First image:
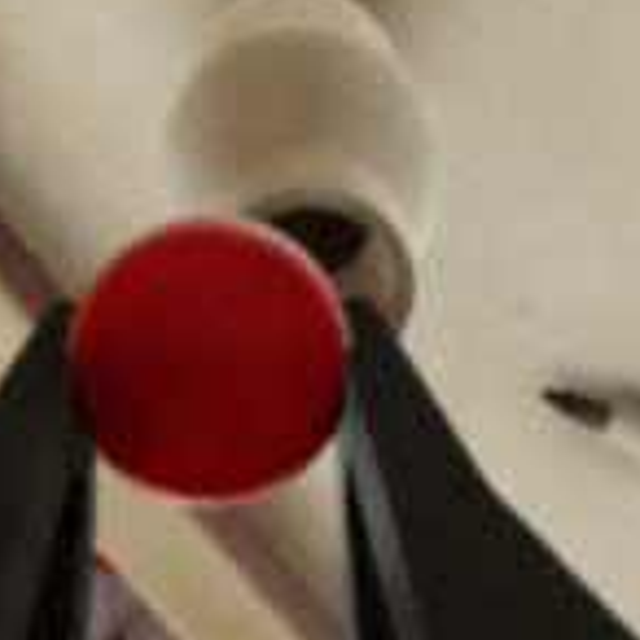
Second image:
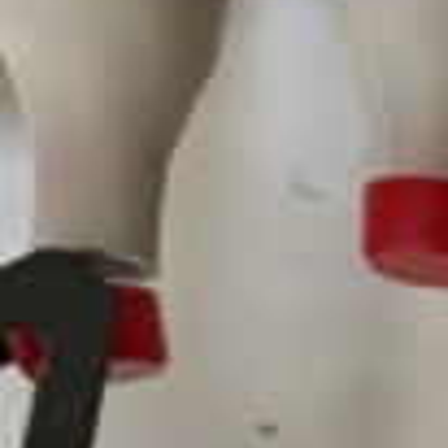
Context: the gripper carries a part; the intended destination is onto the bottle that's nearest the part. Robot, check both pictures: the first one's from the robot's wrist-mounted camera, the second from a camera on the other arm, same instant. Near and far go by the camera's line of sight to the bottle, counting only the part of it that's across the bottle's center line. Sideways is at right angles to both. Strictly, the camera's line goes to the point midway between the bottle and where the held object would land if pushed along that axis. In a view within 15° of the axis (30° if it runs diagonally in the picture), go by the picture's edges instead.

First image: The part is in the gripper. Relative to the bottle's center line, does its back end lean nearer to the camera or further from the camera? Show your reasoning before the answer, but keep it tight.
If it were straight, the part would be seen about 21° from end-on
It's seen about 8° from end-on
Its back end leans 21 - 8 = 13° nearer to the camera, so its leading end points further from the camera
Answer: nearer
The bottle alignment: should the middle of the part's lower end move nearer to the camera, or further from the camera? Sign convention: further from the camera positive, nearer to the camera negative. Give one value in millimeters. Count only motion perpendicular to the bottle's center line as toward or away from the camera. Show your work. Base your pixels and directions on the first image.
The first image: leading end at [211, 346], bottle at [310, 289]
The second image: leading end at [82, 298], bottle at [95, 265]
Let g be the gap along the axis, d the offset away from the first image's camera, and s the offset to the right in the first image
s ≈ -9.5 mm
In the first image it looks 4.7 mm out along the axis: 0.31 g + 0.94 d + 0.11 s = 4.7
In the second image it looks 6.4 mm out along the axis: 0.96 g - 0.03 d + 0.28 s = 6.4
Solving: g = 9.5 mm, d = 3.0 mm
Answer: -3.0
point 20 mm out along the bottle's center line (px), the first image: [316, 361]
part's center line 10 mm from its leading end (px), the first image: [209, 362]
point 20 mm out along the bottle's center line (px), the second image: [90, 366]
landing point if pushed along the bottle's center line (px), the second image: [85, 248]
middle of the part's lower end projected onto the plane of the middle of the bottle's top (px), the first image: [216, 312]
